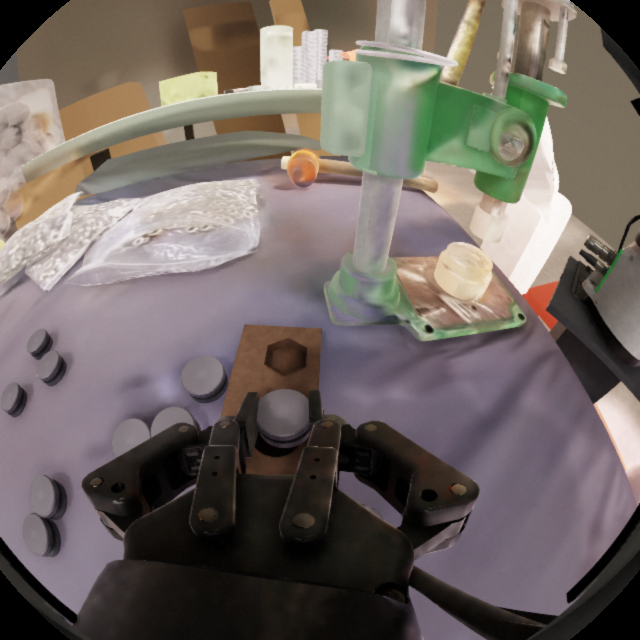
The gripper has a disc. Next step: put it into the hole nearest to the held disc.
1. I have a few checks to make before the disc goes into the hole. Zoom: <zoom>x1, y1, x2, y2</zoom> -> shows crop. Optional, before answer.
<zoom>220, 360, 370, 510</zoom>
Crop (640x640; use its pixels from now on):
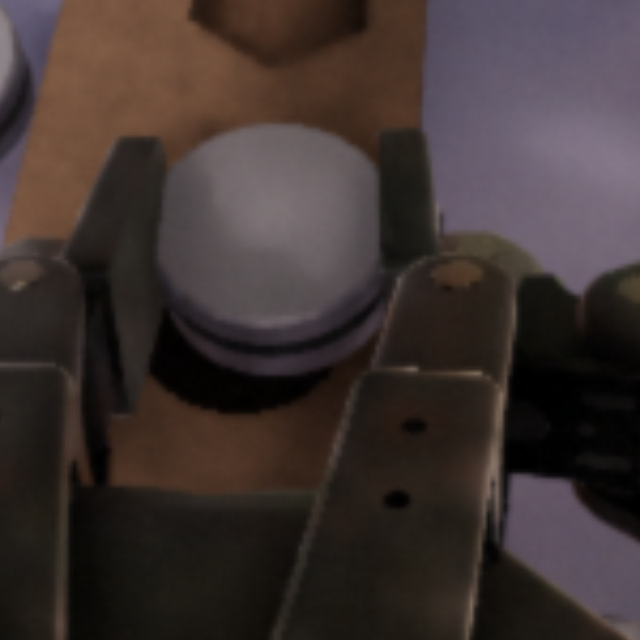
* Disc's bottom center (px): (280, 278)
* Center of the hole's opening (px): (239, 300)
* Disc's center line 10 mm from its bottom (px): (273, 240)
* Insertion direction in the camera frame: [-0.03, 0.67, 0.74]
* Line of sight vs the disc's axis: 33 degrees
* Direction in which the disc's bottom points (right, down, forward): [0.00, 0.81, 0.59]
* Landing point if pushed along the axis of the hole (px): (282, 287)
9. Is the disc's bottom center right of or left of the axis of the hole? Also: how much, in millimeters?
6.6 mm right
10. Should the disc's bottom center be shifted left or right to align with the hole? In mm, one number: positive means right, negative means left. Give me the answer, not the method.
-6.6
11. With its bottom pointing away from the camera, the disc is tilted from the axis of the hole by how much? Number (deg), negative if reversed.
-11
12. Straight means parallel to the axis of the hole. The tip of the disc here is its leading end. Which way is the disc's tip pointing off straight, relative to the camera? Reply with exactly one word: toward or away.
toward
